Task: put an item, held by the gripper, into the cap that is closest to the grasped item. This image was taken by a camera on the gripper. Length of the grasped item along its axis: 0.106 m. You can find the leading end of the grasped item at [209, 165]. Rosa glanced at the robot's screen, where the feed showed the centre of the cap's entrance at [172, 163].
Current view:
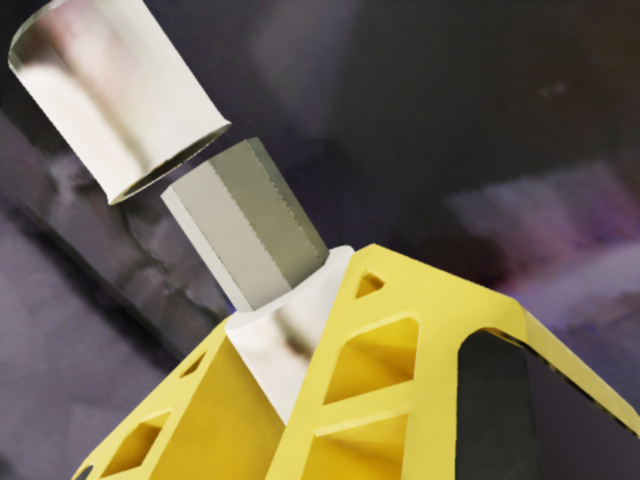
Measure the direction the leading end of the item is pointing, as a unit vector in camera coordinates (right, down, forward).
[-0.53, -0.84, -0.13]
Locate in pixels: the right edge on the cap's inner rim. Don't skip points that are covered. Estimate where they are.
[220, 131]
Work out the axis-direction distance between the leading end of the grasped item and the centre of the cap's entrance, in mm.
3.7 mm
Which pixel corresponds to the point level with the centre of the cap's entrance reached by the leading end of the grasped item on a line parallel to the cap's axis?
[194, 145]
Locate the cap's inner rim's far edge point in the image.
[176, 166]
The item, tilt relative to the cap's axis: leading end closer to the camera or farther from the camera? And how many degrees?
Farther, 4 deg
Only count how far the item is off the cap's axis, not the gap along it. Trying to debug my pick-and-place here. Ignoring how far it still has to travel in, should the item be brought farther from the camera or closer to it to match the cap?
Farther
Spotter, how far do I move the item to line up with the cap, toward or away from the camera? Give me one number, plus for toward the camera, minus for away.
-5.9 mm
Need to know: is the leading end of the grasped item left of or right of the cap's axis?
Right
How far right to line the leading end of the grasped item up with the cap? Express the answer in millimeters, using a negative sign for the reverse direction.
-4.5
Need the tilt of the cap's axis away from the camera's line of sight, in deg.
85 deg
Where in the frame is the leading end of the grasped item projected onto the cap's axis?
[186, 182]
